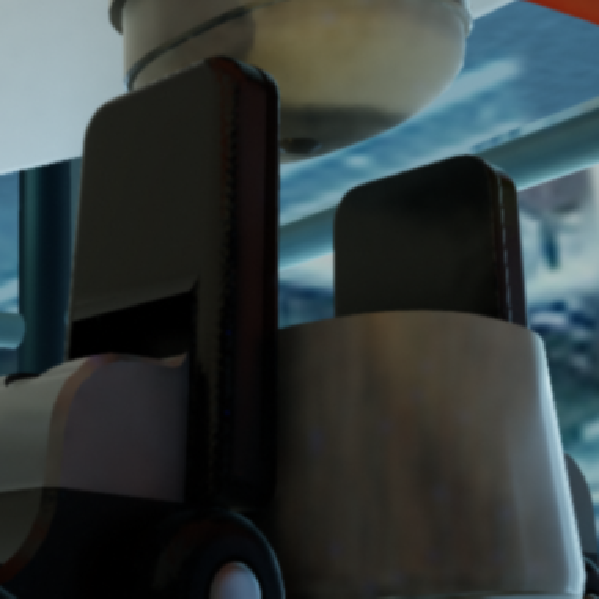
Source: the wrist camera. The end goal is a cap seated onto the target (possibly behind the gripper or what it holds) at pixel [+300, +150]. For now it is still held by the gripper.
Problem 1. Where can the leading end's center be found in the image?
[315, 378]
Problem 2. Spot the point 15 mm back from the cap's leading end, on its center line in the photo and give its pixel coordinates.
[330, 551]
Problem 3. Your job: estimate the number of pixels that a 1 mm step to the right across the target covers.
9.5
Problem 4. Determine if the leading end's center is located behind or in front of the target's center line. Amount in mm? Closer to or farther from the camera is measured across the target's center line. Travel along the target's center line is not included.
In front, 4 mm
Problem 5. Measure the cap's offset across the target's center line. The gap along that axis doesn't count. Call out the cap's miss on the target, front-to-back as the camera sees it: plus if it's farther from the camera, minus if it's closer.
-4 mm
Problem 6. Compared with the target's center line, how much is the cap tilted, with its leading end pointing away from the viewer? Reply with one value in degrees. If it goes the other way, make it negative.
+5.3
